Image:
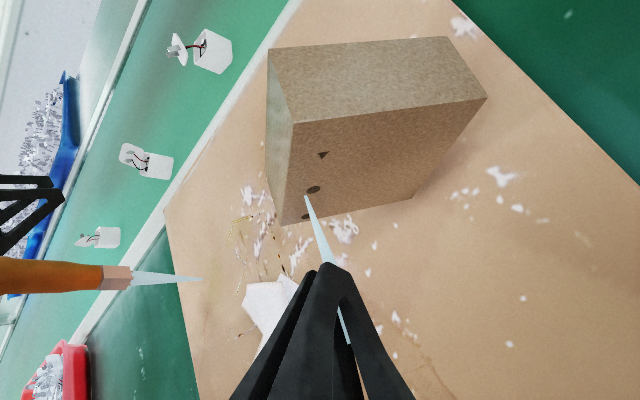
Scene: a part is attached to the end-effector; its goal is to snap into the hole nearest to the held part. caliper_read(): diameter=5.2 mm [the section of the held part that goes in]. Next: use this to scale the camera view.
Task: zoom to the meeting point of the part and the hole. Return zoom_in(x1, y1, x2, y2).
zoom_in(250, 150, 350, 250)
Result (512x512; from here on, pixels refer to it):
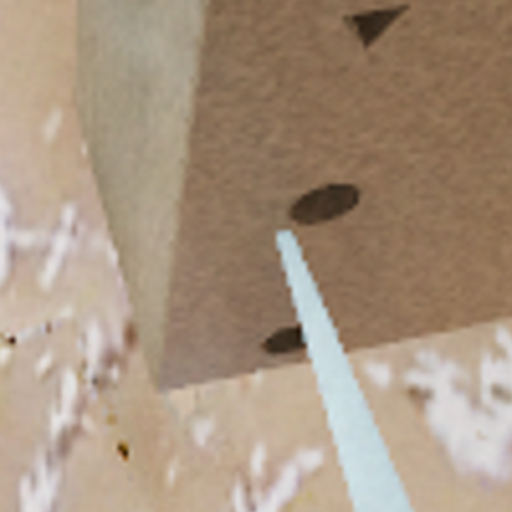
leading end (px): [284, 234]
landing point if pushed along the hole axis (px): [280, 224]
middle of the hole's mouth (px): [325, 204]
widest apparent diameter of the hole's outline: 75 px
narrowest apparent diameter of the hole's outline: 35 px
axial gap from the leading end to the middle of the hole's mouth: 1.1 mm
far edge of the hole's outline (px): [330, 220]
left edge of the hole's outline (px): [289, 216]

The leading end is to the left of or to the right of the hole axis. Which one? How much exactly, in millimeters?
left, 4.3 mm

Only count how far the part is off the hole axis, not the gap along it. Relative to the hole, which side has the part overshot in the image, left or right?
Left
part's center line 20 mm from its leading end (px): [357, 439]

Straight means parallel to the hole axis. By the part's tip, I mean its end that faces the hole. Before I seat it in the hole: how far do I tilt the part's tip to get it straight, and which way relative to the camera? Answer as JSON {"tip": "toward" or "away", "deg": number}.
{"tip": "away", "deg": 5}
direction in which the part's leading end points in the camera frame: [-0.33, -0.88, 0.35]
